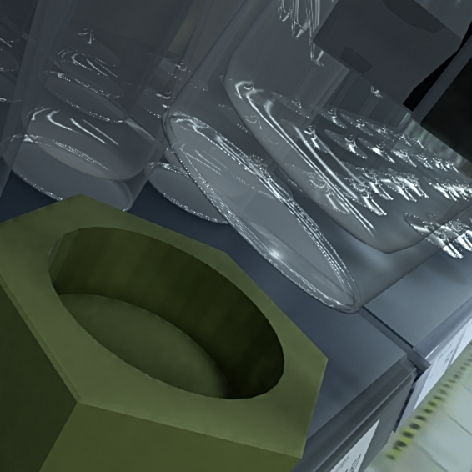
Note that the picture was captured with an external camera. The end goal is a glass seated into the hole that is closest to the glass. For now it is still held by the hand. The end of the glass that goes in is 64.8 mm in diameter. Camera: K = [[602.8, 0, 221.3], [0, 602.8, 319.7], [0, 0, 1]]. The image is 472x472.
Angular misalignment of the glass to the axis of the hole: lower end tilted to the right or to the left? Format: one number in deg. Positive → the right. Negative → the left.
-13

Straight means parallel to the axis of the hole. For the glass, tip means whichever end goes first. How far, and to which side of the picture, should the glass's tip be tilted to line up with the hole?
13° to the right

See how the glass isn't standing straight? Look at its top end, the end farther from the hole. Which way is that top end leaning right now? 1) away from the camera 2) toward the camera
1

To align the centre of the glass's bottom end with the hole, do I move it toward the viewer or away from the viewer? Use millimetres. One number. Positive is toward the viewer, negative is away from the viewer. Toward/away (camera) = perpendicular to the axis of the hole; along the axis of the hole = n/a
-1.6

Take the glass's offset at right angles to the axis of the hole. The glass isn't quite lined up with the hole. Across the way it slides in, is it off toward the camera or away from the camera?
toward
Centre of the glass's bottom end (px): [260, 214]
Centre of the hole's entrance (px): [174, 304]
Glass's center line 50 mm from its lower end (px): [437, 39]
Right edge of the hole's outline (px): [284, 370]
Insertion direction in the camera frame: [-0.49, 0.75, 0.45]
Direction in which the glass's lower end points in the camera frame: [-0.68, 0.64, 0.36]
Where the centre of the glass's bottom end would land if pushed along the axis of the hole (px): [195, 320]
